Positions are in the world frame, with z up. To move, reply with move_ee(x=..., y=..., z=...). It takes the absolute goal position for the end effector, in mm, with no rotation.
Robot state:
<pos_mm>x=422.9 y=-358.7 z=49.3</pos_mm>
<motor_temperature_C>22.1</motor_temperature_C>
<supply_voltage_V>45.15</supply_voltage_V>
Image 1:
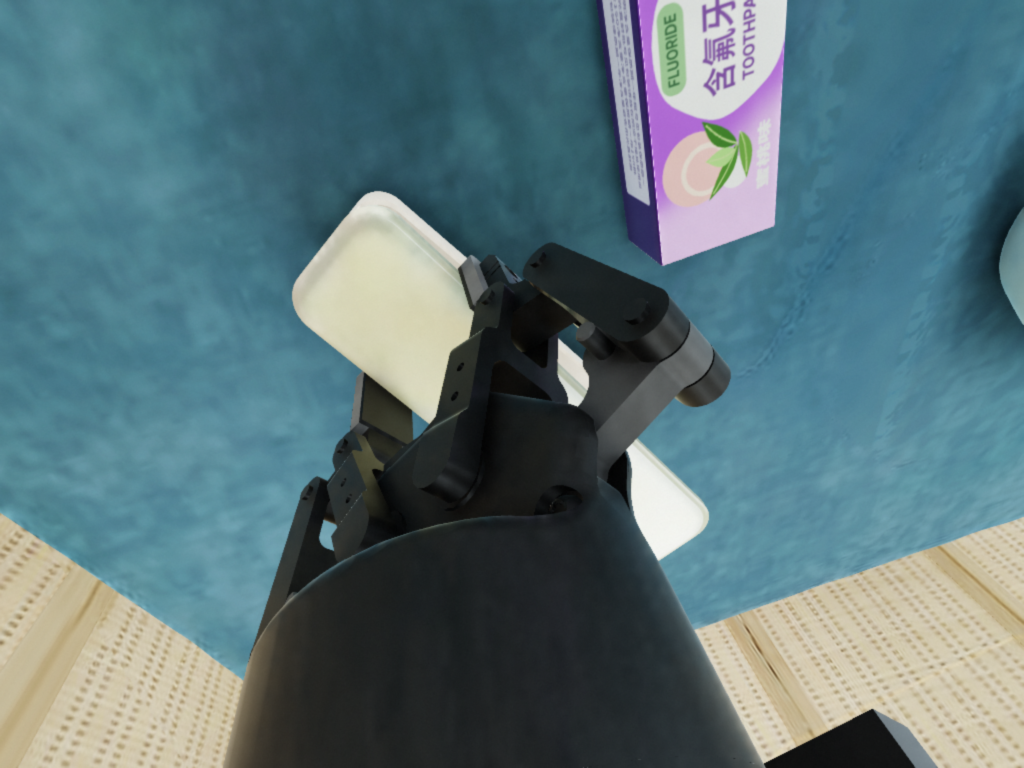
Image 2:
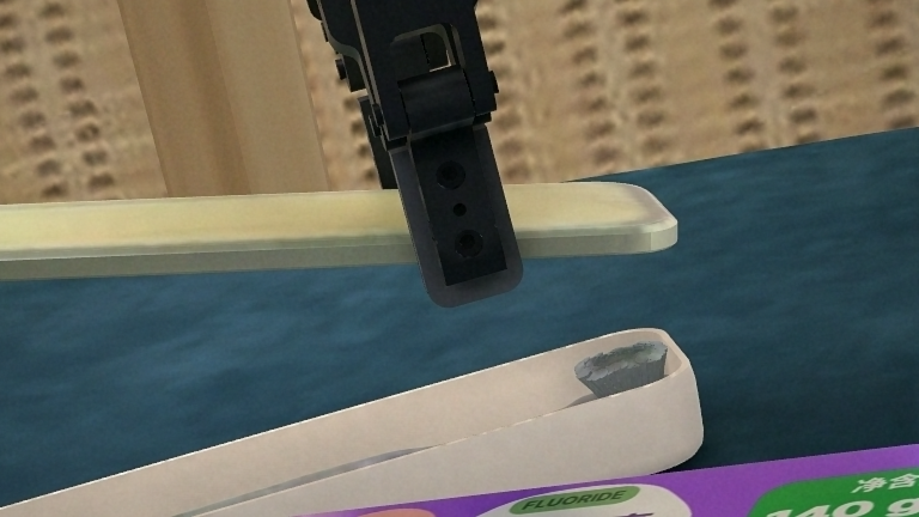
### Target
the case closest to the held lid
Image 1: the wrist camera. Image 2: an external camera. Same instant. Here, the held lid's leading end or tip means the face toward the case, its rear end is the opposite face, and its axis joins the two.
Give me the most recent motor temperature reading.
22.1 C
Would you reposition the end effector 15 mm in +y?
move_ee(x=422.9, y=-343.7, z=49.3)
